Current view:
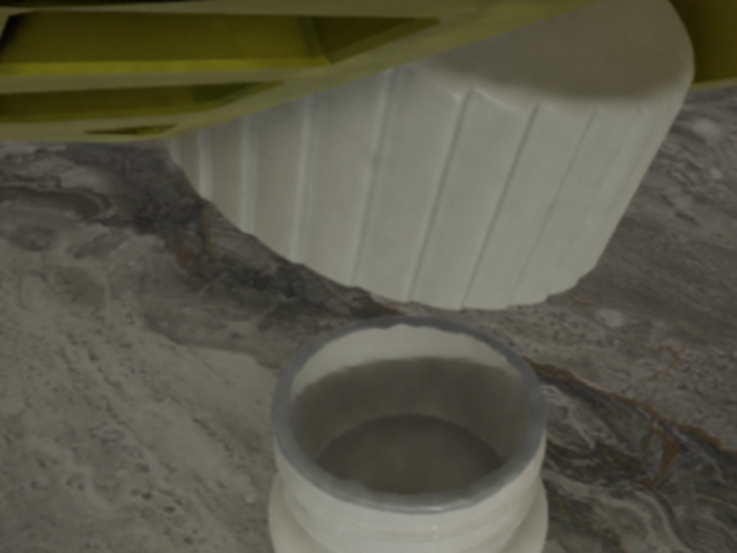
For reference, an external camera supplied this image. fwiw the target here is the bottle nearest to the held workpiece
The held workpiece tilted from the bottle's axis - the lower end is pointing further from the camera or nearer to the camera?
Further
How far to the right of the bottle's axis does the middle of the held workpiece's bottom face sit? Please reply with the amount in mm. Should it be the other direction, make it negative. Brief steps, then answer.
Lower end at (401, 149), bottle at (410, 399)
Gap along the axis ≈ 28.7 mm
Pushed straight on, it lands at (403, 390)
Its miss has a component of 7.0 px to the left
Scale that way ≈ 7.76 px/mm
Offset = 7.0 / 7.76 = 0.9 mm
=> -0.9
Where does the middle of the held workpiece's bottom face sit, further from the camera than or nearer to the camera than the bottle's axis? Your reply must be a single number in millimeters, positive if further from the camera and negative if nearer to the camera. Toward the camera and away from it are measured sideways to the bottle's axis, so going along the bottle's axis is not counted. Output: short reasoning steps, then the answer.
Lower end at (401, 149), bottle at (410, 399)
Gap along the axis ≈ 28.7 mm
Pushed straight on, it lands at (403, 390)
Its miss has a component of 9.2 px further from the camera
Scale that way ≈ 5.37 px/mm
Offset = 9.2 / 5.37 = 1.7 mm
=> +1.7
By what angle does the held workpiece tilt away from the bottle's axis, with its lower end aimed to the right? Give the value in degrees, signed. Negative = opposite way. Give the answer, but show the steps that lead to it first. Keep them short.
Lower end at (401, 149)
10 mm back along its center line: (429, 20)
If it were straight, that would be at (400, 10)
The difference has a component of 29.6 px to the right
At about 12.75 px/mm, that's 29.6 / 12.75 = 2.3 mm
Its back end leans asin(2.3 / 10) = 13° that way, so its lower end points to the left
=> -13
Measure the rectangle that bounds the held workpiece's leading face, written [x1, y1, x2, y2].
[154, 20, 605, 310]
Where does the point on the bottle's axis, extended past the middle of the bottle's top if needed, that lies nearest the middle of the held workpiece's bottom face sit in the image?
(411, 158)
